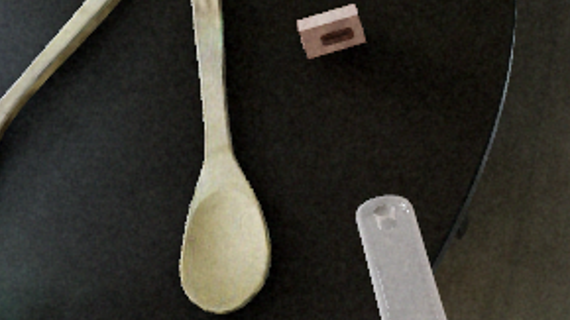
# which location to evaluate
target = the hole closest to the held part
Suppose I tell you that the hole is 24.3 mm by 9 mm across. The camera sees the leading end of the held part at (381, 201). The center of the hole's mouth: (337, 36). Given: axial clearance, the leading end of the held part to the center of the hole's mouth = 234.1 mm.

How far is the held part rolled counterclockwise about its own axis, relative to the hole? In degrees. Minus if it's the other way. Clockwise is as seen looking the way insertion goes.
-5
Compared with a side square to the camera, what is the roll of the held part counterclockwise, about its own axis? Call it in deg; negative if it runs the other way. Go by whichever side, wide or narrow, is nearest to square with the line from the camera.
-5
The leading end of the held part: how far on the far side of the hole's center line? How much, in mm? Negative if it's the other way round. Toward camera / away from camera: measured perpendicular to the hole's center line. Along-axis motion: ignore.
-0.2
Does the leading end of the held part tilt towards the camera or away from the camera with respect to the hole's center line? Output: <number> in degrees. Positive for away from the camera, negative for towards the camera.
-1
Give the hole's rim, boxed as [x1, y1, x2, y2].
[320, 27, 354, 46]
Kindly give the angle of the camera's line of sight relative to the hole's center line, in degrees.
16
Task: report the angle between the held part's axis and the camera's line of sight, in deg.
32
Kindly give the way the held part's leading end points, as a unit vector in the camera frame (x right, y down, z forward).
[-0.12, -0.43, 0.90]
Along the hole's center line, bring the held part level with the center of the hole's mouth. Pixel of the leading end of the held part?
(336, 36)
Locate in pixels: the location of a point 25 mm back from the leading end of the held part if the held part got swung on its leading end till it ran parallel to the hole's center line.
(390, 235)
